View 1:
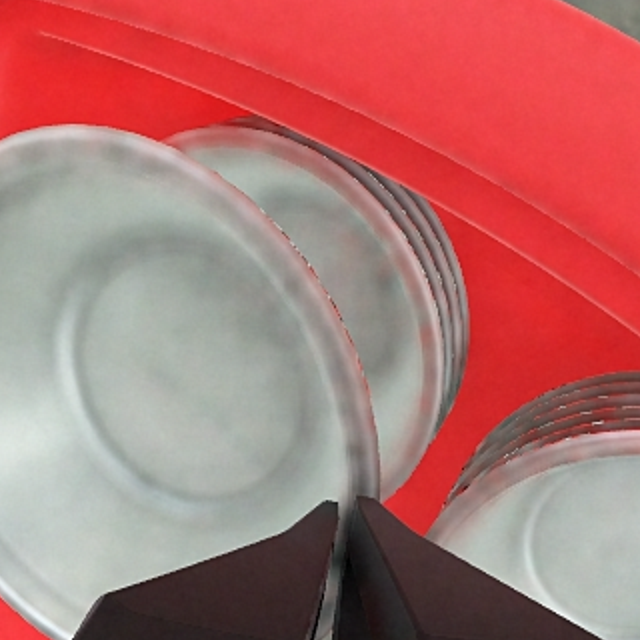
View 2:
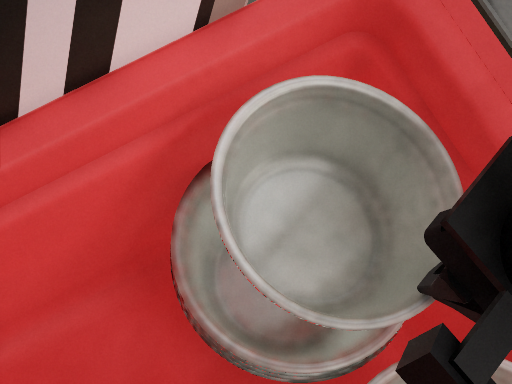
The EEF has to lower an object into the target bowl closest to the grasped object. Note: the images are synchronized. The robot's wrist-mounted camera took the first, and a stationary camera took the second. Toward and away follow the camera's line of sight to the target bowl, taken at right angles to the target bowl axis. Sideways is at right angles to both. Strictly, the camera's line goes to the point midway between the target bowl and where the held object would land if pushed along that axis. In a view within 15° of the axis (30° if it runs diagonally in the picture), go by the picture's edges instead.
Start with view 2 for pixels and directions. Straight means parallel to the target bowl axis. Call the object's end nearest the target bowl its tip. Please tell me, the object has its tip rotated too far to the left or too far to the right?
Too far to the left.

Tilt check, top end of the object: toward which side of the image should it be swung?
Left

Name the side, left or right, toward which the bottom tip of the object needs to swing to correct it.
right

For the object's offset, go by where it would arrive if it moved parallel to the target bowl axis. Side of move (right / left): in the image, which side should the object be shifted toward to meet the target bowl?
Left

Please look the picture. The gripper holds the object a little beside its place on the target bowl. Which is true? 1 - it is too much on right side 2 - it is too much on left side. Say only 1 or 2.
1

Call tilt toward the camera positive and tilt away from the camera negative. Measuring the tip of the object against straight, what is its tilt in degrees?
+5°
